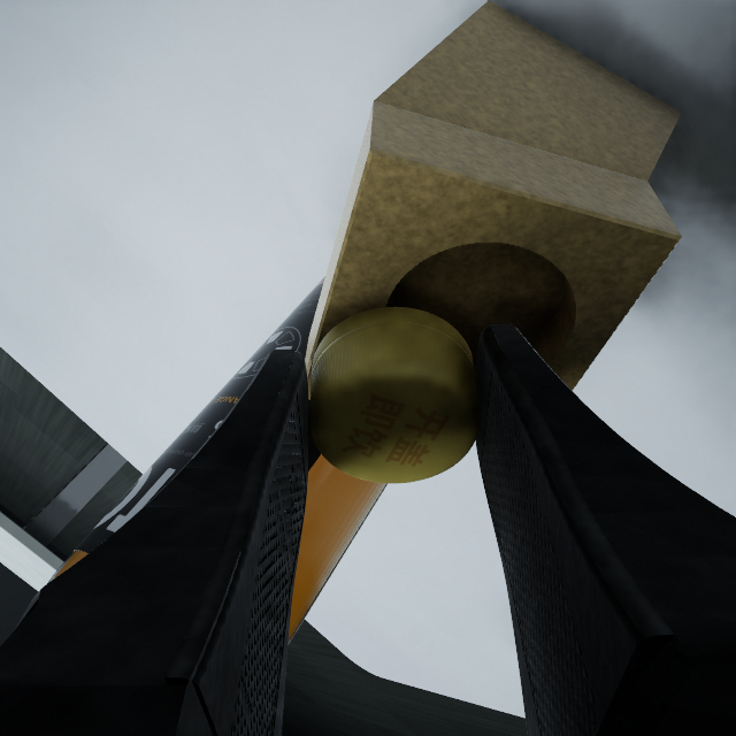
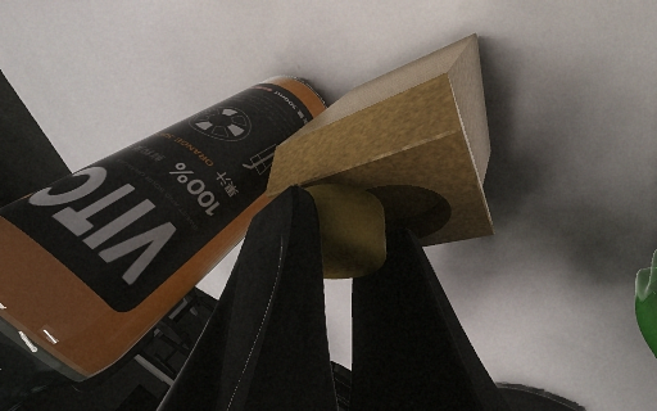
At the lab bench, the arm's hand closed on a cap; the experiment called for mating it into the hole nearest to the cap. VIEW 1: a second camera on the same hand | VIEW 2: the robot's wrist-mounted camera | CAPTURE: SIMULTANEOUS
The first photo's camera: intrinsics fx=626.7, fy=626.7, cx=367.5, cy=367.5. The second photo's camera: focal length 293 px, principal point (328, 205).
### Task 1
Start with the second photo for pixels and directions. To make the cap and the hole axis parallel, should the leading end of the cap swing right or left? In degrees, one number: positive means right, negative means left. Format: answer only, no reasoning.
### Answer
3

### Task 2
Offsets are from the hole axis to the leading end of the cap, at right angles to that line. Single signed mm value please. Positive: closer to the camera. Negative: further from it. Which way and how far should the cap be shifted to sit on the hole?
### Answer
-4
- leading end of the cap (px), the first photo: (392, 371)
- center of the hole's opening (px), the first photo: (478, 324)
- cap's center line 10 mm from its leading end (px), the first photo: (394, 407)
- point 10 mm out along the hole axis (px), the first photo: (483, 361)
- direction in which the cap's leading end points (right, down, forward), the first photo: [0.00, -0.66, 0.75]
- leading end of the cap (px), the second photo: (333, 213)
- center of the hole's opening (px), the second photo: (392, 218)
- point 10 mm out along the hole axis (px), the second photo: (394, 246)
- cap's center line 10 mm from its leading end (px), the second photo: (332, 242)
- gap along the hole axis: 1 mm
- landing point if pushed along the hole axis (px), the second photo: (333, 211)
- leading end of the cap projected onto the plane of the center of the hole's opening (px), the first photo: (392, 367)
